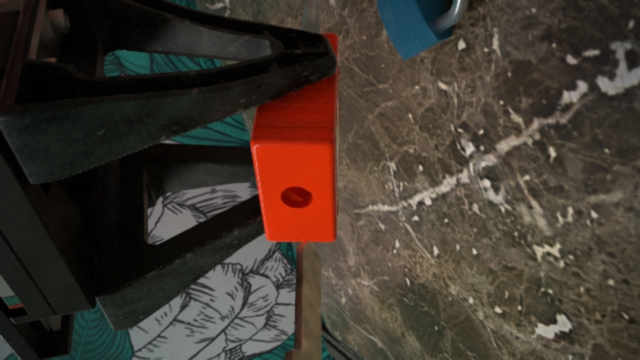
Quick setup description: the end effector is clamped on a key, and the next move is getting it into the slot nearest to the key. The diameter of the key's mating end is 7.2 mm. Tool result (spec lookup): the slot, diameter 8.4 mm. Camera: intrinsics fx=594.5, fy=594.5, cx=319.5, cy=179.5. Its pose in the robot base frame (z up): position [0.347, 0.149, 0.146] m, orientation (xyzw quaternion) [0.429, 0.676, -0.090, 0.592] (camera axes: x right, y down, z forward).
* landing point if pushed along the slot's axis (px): (311, 198)
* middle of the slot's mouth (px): (296, 197)
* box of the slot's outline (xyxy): [280, 186, 313, 208]
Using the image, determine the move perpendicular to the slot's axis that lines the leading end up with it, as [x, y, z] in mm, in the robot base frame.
[-0.5, -2.0, 3.3]
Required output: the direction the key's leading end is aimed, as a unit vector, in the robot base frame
[-0.03, -0.88, -0.47]
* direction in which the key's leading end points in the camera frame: [0.00, -0.75, 0.66]
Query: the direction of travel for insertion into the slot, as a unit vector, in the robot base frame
[0.00, -0.86, -0.51]
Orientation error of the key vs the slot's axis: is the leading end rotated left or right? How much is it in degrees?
3 degrees left
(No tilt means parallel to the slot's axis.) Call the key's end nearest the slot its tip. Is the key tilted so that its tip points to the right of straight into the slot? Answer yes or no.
no
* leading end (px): (308, 243)
